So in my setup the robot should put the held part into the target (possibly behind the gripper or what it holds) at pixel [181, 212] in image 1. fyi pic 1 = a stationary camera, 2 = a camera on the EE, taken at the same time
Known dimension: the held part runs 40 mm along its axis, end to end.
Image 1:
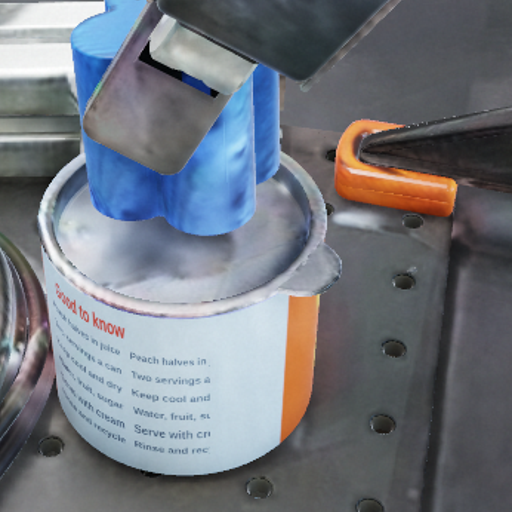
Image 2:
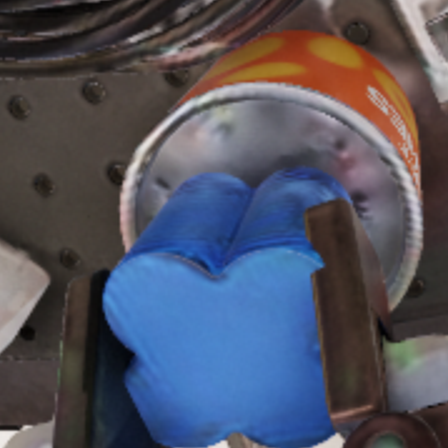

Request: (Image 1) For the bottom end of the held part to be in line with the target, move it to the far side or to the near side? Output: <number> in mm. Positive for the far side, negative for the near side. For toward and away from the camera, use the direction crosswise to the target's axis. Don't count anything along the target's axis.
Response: -0.3
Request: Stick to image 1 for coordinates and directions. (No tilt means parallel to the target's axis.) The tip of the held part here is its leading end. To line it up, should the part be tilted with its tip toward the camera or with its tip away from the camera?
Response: Tilt it 3.2° with its tip away from the camera.
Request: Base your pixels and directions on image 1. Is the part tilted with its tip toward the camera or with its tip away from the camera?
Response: It's tilted 3.2° with its tip toward the camera.
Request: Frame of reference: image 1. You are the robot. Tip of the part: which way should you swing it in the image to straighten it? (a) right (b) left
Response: b
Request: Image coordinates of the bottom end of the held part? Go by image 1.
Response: (186, 178)
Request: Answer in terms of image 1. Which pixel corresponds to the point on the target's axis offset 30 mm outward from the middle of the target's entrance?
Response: (181, 102)
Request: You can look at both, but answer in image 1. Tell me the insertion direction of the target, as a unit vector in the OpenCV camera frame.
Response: [0.03, 0.77, 0.64]
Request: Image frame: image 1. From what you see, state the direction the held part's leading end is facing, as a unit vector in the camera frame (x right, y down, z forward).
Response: [0.09, 0.80, 0.59]
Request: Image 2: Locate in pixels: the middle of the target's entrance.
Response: (266, 232)
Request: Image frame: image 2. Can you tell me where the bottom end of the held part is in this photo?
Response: (262, 256)
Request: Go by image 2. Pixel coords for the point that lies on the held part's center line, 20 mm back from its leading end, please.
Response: (247, 301)
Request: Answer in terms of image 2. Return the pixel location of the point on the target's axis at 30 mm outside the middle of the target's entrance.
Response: (239, 306)
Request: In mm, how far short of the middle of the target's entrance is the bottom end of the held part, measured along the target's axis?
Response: 9.5 mm
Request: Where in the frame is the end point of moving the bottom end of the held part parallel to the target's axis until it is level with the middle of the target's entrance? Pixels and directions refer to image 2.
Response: (270, 235)
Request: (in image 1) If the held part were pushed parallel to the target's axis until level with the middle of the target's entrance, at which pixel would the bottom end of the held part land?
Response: (185, 211)
